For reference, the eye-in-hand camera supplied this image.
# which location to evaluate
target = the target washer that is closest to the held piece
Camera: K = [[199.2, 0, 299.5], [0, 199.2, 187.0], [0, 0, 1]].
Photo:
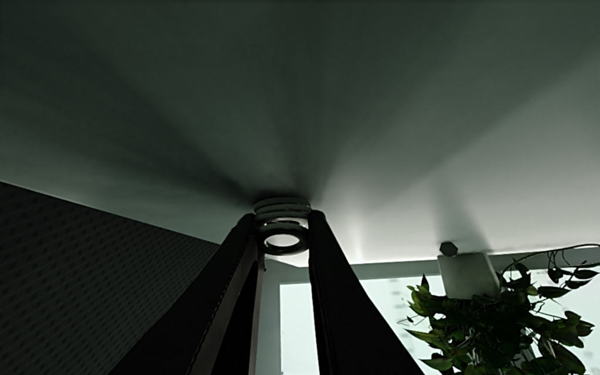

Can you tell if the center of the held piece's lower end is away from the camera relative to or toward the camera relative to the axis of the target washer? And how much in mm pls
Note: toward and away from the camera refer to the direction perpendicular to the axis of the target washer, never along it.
toward, 1 mm

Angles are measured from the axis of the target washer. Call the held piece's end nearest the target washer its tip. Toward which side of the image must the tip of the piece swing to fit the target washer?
Left

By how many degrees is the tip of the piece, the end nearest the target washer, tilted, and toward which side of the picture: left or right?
2° to the right

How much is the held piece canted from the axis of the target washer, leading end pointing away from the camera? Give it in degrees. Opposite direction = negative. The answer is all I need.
20

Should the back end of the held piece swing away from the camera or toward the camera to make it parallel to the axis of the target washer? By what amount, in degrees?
away, 20°

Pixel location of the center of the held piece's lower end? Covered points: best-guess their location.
[283, 238]

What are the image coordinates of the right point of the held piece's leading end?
[313, 238]

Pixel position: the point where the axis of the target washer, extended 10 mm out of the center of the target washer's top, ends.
[283, 255]

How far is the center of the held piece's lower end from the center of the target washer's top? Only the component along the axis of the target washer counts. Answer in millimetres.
5 mm

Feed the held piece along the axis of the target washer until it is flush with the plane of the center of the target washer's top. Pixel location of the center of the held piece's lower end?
[282, 224]

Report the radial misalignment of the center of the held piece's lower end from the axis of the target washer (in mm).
1 mm
